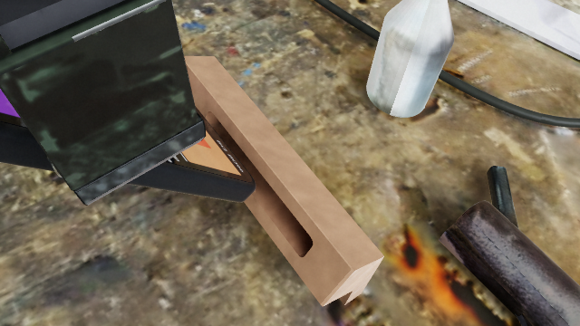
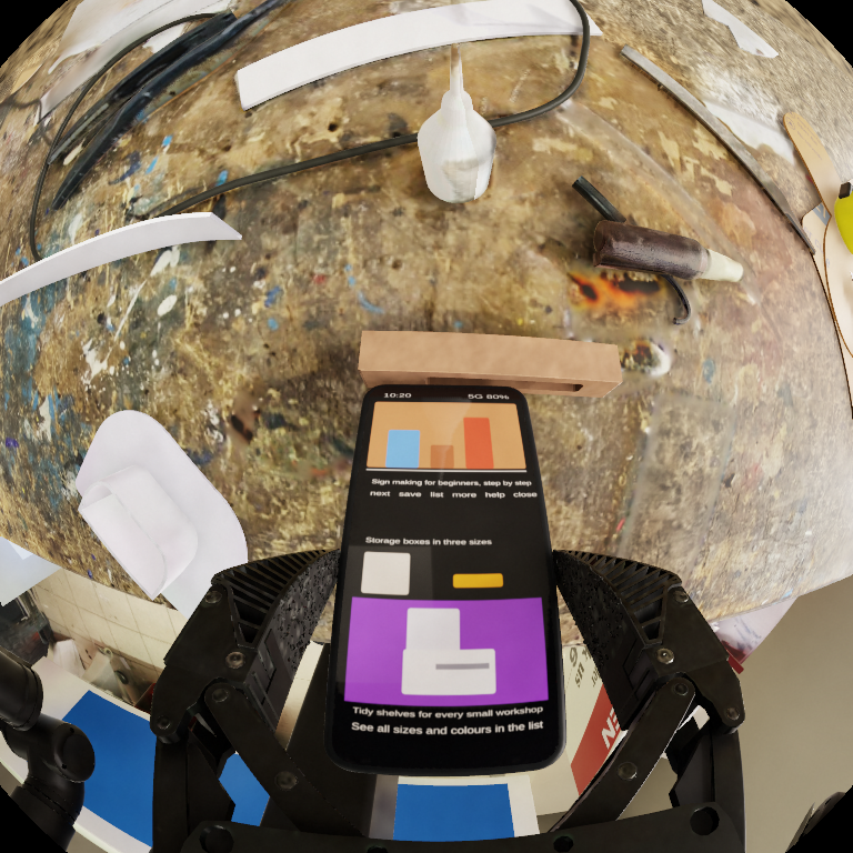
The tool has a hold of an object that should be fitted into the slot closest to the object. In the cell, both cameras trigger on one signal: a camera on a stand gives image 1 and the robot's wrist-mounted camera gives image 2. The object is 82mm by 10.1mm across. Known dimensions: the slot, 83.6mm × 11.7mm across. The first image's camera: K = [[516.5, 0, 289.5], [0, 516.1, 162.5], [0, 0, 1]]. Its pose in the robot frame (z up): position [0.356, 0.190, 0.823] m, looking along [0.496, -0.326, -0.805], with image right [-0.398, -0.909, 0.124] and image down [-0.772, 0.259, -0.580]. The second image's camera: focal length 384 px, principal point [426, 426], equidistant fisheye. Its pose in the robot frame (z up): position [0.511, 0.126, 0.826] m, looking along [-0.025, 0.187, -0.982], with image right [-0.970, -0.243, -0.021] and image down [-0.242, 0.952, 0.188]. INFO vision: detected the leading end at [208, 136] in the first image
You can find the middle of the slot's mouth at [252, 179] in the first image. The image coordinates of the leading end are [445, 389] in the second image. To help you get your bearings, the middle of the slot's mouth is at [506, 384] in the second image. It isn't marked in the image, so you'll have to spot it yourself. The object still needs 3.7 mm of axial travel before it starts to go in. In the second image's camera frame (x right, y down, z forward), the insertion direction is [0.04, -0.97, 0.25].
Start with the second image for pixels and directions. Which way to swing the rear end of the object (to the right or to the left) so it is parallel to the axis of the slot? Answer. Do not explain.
left
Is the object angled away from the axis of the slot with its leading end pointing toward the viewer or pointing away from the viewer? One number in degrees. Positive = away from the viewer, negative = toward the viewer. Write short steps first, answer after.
If it were straight, the object would be seen about 70° from end-on
It's seen about 46° from end-on
Its rear end leans 70 - 46 = 24° toward the viewer, so its leading end points away from the viewer
So: 24
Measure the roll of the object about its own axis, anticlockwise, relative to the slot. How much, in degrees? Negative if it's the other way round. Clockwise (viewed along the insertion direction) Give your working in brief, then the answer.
Across its leading end, its midline runs from [376, 389] to [513, 391]
Matched to the slot, that would run from [376, 388] to [513, 391]
So it's rolled about 0°
So: 0
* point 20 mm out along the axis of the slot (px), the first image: [218, 187]
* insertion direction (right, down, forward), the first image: [0.67, -0.13, 0.73]
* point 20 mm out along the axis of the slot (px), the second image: [507, 421]
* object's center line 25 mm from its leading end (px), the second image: [445, 428]
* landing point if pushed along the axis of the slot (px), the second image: [445, 383]
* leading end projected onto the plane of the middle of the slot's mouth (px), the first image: [214, 135]
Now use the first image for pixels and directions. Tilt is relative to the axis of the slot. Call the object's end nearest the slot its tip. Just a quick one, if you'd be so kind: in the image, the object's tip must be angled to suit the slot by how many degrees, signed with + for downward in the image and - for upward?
-14°
